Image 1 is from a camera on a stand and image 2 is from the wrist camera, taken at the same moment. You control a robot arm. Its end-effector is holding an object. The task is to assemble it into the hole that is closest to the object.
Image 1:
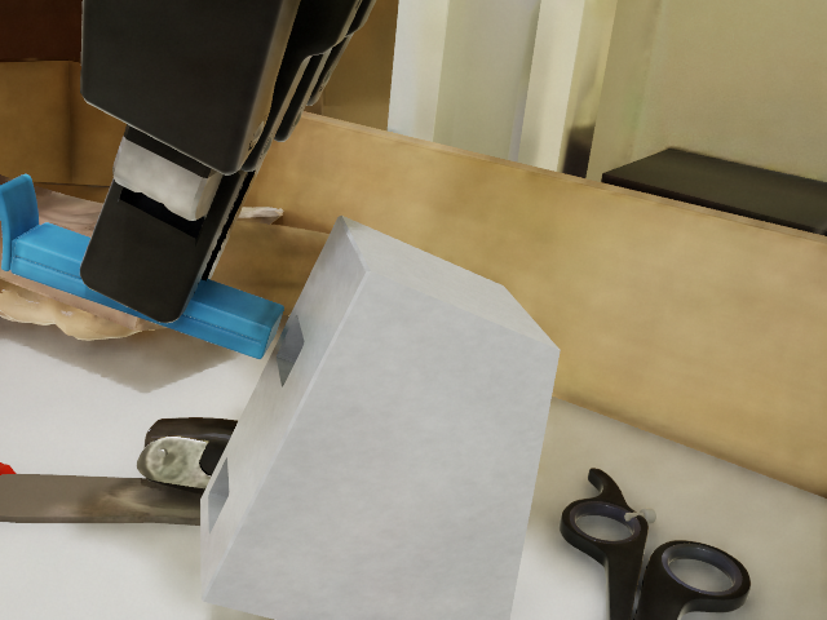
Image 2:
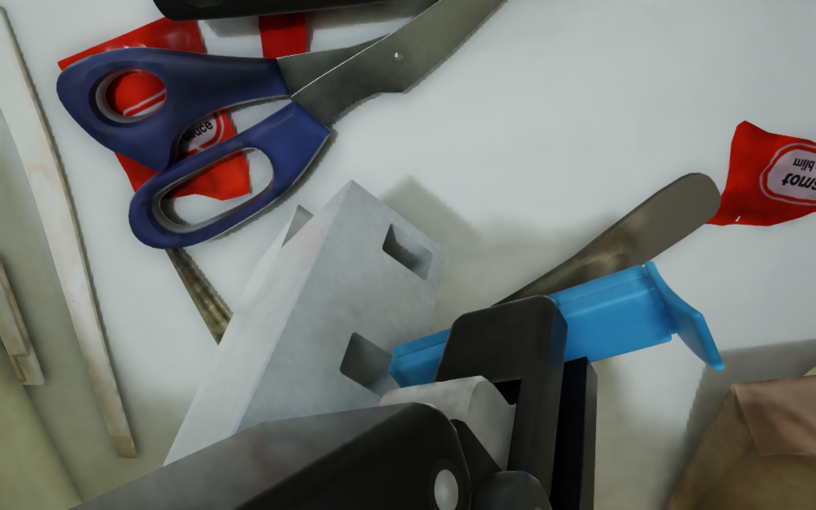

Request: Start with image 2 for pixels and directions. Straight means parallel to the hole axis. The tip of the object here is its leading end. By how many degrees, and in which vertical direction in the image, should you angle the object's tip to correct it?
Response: 8° down
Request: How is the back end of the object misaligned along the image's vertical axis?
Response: Tilted down
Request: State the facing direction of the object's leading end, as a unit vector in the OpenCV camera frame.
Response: [-0.83, 0.34, 0.44]
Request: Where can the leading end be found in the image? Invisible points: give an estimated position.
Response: [406, 377]
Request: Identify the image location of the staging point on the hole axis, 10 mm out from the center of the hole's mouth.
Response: [401, 353]
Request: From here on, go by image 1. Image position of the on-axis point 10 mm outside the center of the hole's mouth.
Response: [244, 333]
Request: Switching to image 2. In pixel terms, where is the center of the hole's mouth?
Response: [373, 367]
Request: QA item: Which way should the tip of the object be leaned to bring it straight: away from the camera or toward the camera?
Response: The tip should be leaned 16° away from the camera.
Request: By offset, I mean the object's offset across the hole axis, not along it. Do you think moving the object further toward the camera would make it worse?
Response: No
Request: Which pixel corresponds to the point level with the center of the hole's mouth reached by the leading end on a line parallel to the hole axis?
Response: [398, 381]
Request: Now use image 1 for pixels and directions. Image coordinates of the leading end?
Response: [273, 332]
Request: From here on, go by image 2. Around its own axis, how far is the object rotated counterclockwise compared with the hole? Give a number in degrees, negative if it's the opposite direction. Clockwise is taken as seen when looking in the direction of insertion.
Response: -7
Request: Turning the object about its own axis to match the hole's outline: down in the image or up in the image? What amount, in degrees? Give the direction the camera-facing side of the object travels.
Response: down, 7 deg
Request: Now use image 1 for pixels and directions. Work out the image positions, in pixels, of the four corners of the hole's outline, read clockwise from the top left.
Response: [296, 313], [304, 343], [282, 388], [275, 356]
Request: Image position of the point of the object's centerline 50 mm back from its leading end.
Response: [49, 251]
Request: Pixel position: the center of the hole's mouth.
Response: [289, 349]
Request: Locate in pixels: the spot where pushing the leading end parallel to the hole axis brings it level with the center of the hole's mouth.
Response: [286, 337]
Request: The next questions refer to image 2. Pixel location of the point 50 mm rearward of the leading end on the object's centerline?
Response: [632, 311]
